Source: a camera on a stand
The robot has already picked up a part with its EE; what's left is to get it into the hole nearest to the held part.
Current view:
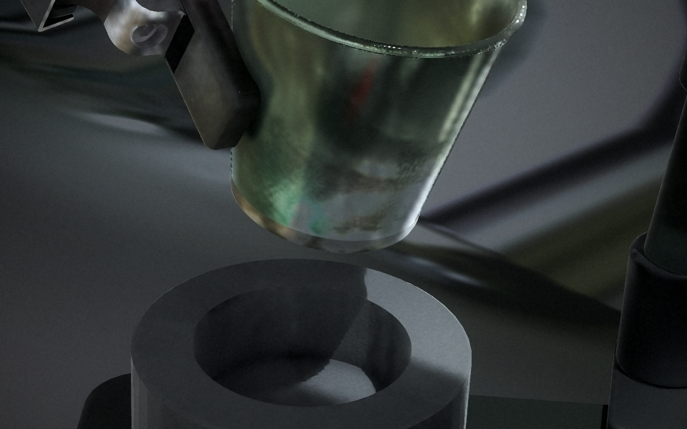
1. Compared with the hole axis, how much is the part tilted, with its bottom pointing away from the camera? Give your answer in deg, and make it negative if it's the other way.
5
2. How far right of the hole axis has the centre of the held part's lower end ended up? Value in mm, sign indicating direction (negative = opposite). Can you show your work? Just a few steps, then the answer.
Bottom at [323, 199], hole at [301, 343]
Gap along the axis ≈ 33.3 mm
Pushed straight in, it lands at [318, 314]
Its miss has a component of 15.0 px right
Scale that way ≈ 4.01 px/mm
Offset = 15.0 / 4.01 = 3.7 mm
So: 3.7
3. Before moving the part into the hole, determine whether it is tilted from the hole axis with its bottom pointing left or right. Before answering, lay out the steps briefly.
Bottom at [323, 199]
50 mm back along its center line: [366, 22]
If it were straight, that would be at [331, 10]
The difference has a component of 35.4 px right
At about 4.33 px/mm, that's 35.4 / 4.33 = 8.2 mm
Its upper end leans asin(8.2 / 50) = 9° that way, so its bottom points left
So: left
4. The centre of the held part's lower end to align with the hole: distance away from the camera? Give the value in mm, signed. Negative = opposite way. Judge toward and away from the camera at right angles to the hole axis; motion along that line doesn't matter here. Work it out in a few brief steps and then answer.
Bottom at [323, 199], hole at [301, 343]
Gap along the axis ≈ 33.3 mm
Pushed straight in, it lands at [318, 314]
Its miss has a component of 29.7 px away from the camera
Scale that way ≈ 2.16 px/mm
Offset = 29.7 / 2.16 = 13.7 mm
So: -13.7
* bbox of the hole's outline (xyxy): [191, 285, 410, 406]
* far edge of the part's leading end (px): [326, 148]
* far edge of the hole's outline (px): [304, 286]
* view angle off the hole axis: 57 degrees
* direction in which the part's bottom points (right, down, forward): [-0.20, 0.81, 0.56]
